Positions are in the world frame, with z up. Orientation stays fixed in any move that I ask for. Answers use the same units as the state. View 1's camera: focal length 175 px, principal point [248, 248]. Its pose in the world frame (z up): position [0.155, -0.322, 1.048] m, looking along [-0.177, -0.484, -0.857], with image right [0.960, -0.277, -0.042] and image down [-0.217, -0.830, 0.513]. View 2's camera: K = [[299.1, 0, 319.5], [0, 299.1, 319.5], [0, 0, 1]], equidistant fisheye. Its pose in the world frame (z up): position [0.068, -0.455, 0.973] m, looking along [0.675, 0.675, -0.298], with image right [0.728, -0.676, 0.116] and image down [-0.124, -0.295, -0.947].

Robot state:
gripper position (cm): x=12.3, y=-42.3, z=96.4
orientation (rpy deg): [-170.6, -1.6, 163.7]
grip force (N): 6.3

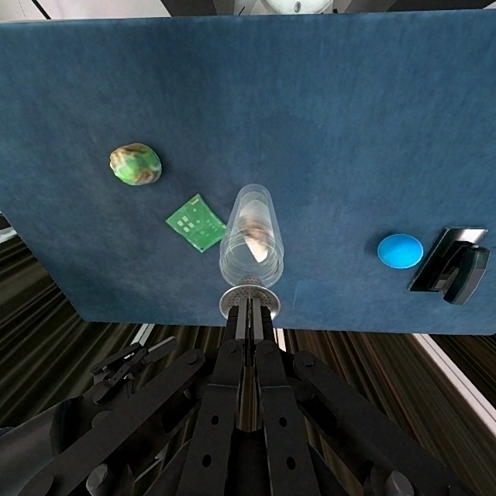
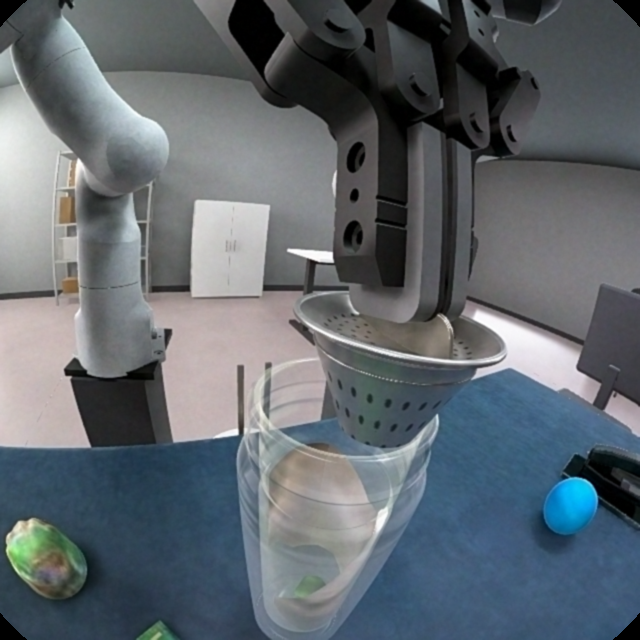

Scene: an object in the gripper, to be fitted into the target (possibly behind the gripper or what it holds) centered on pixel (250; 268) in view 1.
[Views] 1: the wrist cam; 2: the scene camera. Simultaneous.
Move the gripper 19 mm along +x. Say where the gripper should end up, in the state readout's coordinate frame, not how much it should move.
x=14.2, y=-42.3, z=96.4
